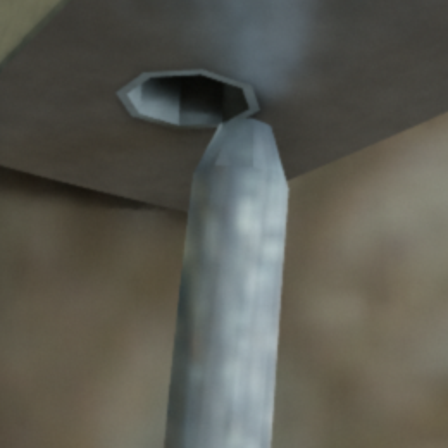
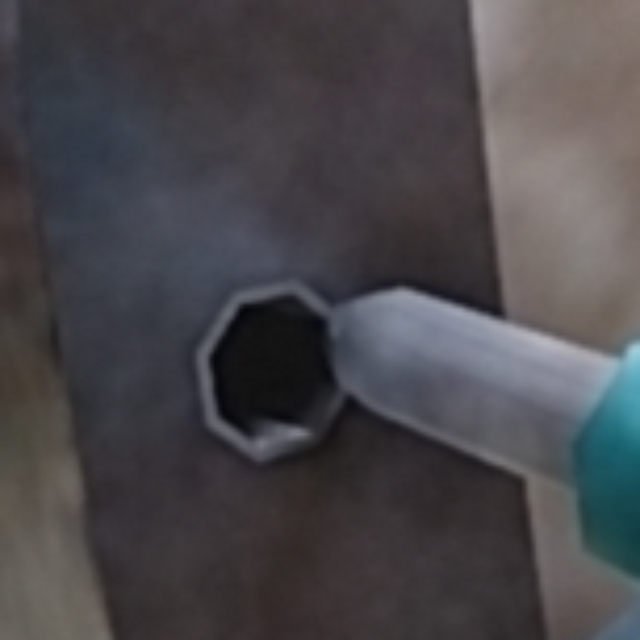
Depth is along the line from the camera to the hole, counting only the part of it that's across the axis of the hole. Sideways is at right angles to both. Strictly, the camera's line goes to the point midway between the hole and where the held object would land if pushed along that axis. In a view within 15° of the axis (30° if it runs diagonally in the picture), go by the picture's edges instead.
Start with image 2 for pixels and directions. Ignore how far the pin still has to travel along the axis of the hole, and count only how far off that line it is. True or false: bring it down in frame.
True

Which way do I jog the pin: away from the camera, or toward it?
toward

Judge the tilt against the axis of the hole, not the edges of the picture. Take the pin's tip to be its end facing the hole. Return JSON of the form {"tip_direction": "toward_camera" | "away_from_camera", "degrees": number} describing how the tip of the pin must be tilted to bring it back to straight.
{"tip_direction": "toward_camera", "degrees": 2.1}

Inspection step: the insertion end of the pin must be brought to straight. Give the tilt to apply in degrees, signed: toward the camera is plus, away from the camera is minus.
2.1°

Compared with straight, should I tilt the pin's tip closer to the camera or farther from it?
Closer to the camera.

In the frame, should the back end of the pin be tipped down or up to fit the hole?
up
